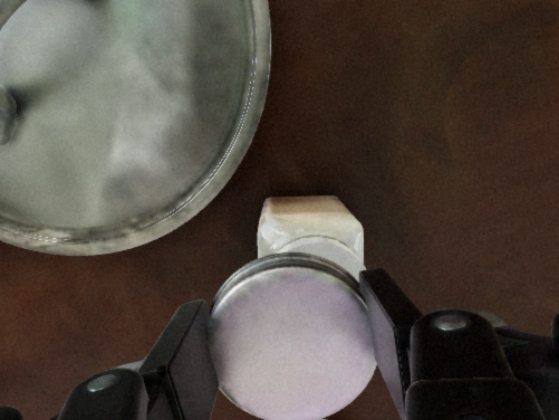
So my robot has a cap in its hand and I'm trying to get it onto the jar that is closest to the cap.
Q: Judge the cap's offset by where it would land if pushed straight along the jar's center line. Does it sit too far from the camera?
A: No.
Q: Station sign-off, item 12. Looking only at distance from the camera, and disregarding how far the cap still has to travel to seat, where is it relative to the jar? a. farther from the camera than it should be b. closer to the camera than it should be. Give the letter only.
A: b
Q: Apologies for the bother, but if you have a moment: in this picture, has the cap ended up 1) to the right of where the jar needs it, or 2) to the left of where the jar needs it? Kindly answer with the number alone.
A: 2
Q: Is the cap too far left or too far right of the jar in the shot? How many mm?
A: Left, 9.2 mm
